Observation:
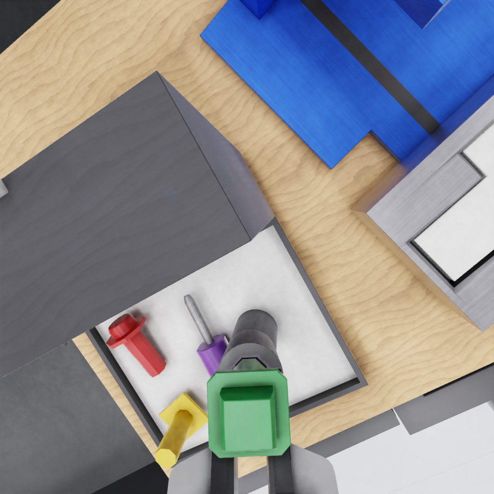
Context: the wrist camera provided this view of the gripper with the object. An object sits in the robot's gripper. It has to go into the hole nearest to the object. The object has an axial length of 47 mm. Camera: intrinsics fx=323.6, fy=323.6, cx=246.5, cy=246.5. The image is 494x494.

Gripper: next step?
Shift the object 3.2 mm toward the bottom of the picture. Then slide it straight in.
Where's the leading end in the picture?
x=249, y=375
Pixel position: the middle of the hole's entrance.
x=250, y=376
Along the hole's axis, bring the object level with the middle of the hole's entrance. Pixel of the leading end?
x=249, y=368
